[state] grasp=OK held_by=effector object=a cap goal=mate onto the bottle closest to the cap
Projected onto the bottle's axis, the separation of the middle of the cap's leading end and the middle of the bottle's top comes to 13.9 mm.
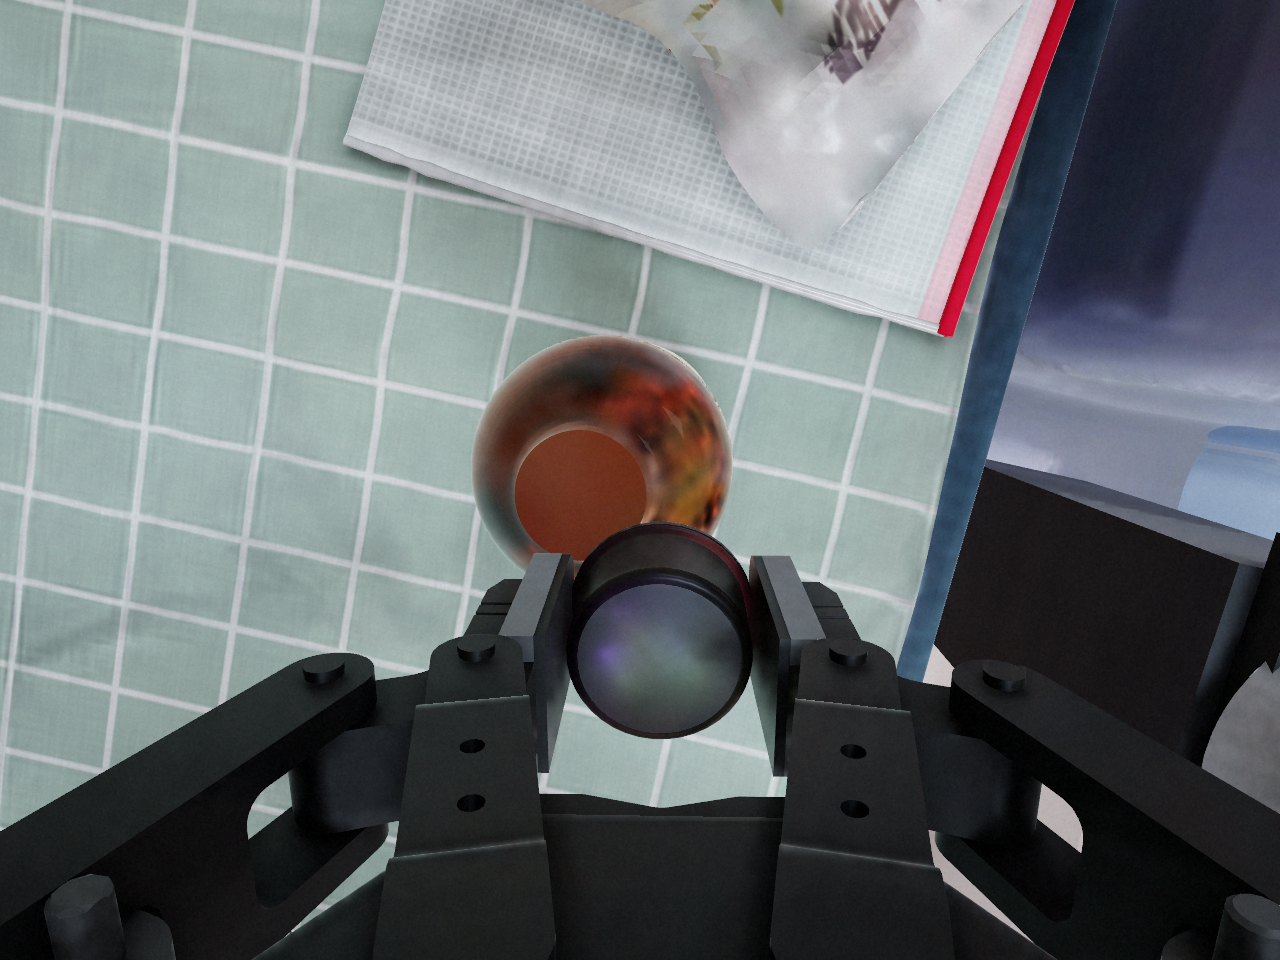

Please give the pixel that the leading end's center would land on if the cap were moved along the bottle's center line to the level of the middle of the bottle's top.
(663, 587)
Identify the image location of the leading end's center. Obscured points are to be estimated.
(661, 607)
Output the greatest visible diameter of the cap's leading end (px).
182
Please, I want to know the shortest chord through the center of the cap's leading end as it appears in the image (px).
168
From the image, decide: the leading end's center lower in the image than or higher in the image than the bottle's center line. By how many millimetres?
18 mm lower
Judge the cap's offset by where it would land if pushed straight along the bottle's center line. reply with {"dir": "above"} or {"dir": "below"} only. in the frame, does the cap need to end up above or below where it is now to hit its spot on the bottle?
{"dir": "above"}
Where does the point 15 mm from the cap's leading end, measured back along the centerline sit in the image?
(659, 644)
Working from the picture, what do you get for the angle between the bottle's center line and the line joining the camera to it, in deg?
11.7
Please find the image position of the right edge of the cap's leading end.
(753, 608)
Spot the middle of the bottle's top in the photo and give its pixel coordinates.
(580, 496)
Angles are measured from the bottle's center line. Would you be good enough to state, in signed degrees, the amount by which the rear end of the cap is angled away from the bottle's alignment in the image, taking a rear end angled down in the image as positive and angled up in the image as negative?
+6.9°
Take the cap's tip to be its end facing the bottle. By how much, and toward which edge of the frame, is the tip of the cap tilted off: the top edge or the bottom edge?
6.9° toward the top edge
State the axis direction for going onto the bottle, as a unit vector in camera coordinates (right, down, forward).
[0.06, -0.14, 0.99]
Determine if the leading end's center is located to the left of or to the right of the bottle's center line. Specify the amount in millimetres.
17 mm right
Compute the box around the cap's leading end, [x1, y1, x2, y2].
[570, 521, 752, 689]
